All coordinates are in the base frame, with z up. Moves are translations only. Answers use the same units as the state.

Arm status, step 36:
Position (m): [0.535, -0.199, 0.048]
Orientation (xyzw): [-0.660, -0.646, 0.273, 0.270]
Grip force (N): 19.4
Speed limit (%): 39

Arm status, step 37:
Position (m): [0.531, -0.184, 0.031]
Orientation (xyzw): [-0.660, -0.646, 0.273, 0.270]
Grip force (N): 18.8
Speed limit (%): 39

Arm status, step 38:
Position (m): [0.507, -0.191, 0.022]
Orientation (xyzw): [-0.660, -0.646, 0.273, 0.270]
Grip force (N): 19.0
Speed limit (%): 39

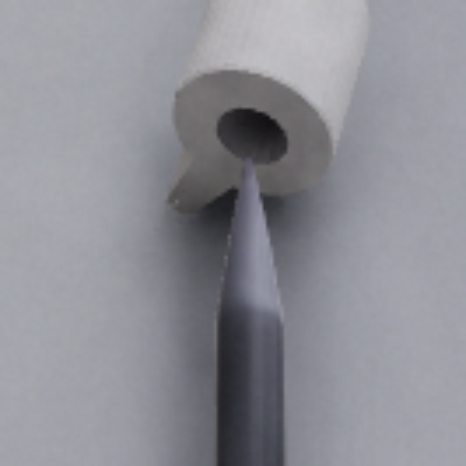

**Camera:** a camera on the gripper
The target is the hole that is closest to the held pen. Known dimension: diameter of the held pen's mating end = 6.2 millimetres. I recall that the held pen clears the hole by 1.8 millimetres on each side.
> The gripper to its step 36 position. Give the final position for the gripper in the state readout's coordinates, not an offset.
[0.535, -0.199, 0.048]

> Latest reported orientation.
[-0.660, -0.646, 0.273, 0.270]
